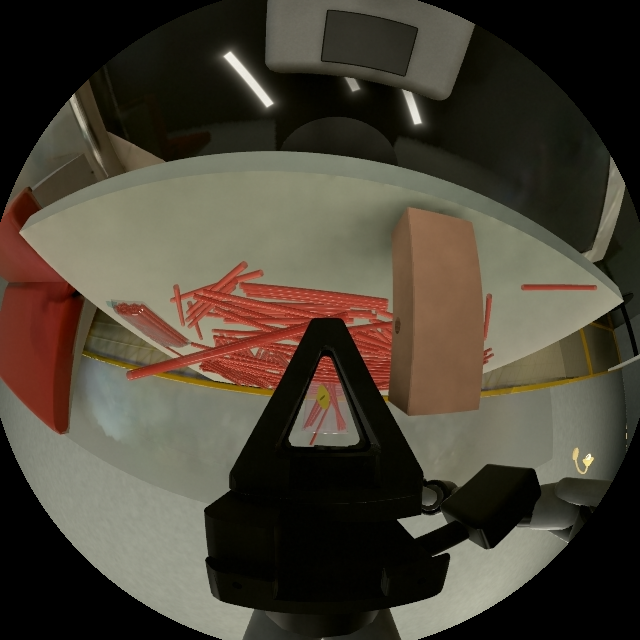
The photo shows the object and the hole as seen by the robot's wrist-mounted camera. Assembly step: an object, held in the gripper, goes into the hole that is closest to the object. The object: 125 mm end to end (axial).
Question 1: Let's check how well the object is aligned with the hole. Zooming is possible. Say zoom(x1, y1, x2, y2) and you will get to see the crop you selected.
zoom(290, 200, 440, 350)
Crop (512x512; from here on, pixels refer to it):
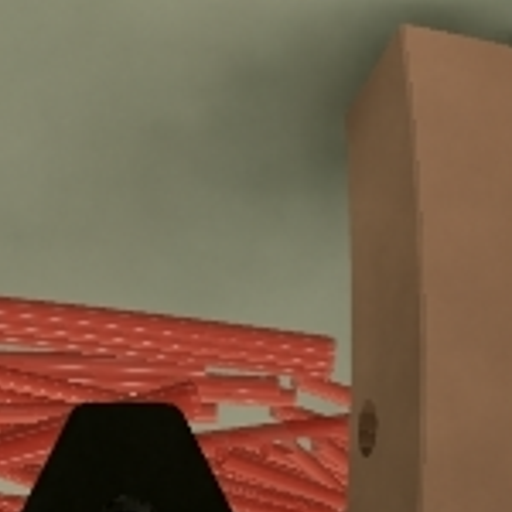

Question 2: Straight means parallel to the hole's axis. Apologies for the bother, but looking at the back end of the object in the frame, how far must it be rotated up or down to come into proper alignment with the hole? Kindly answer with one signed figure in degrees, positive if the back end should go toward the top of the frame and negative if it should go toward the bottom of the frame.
+19°

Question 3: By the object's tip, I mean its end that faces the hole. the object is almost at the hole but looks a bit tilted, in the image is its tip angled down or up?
its tip is angled up.

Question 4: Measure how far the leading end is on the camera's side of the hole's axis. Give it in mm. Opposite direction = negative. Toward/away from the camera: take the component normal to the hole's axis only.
-1.8

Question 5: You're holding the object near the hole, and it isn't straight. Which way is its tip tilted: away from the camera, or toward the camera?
away
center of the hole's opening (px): (367, 428)
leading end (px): (195, 398)
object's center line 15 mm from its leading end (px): (94, 426)
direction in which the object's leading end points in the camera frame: [0.96, -0.26, 0.13]
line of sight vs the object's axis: 76°
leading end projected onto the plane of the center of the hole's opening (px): (364, 409)
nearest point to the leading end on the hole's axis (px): (195, 417)
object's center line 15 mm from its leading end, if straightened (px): (90, 391)
